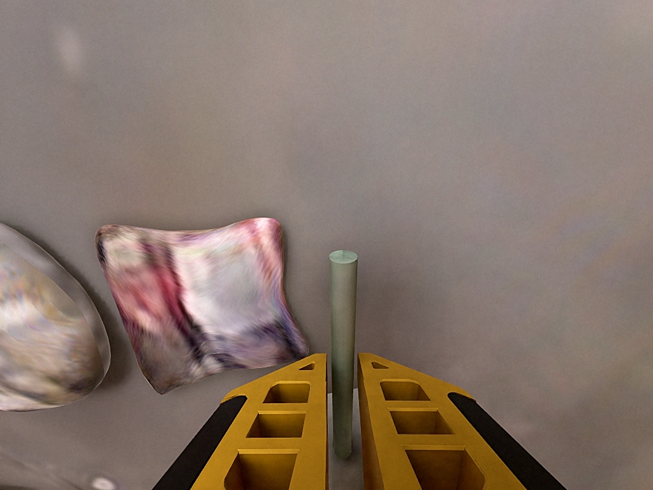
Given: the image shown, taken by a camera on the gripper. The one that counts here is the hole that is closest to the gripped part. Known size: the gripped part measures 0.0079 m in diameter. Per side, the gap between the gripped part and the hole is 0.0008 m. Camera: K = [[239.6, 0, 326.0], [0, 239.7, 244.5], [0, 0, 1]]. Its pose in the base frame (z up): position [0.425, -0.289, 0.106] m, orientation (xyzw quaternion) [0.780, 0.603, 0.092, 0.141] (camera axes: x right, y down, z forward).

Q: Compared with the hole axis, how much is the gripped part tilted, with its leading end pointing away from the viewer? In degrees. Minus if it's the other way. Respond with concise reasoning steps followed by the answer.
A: If it were straight, the gripped part would be seen about 30° from end-on
It's seen about 25° from end-on
Its back end leans 30 - 25 = 5° toward the viewer, so its leading end points away from the viewer
So: +5
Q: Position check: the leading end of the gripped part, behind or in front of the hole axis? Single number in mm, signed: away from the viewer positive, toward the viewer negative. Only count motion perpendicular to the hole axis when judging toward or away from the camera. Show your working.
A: Leading end at (342, 448), hole at (342, 444)
Gap along the axis ≈ 3.4 mm
Pushed straight in, it lands at (342, 453)
Its miss has a component of 9.1 px toward the viewer
Scale that way ≈ 2.48 px/mm
Offset = 9.1 / 2.48 = 3.7 mm
So: -3.7
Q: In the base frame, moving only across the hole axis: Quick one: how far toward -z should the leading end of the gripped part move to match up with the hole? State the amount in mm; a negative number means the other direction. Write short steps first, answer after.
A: Move to the right ≈ 0.3 mm, along [0.22, 0.97, 0.02]
Move away from the viewer ≈ 3.7 mm, along [0.00, 0.02, -1.00]
z: 0.3 × 0.02 + 3.7 × -1.0 = -3.7 mm
So: +3.7
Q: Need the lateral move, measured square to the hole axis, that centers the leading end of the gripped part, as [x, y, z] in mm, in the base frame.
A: [0.1, 0.4, -3.7]
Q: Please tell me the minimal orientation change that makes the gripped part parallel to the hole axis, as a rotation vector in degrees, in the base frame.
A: [-1, -5, 1]
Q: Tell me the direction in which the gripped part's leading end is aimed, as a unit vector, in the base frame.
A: [0.97, -0.23, -0.10]
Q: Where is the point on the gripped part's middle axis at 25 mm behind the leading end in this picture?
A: (342, 414)
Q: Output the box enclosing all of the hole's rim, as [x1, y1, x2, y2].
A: [332, 432, 353, 456]
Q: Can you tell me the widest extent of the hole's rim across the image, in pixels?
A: 23
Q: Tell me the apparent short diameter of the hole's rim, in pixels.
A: 20
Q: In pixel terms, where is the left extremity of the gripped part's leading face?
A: (333, 447)
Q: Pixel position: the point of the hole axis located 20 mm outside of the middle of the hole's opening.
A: (342, 413)
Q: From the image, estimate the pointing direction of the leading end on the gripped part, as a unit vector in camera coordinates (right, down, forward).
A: [0.03, 0.91, 0.42]
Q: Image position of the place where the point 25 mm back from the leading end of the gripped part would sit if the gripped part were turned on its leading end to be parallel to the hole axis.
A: (341, 407)
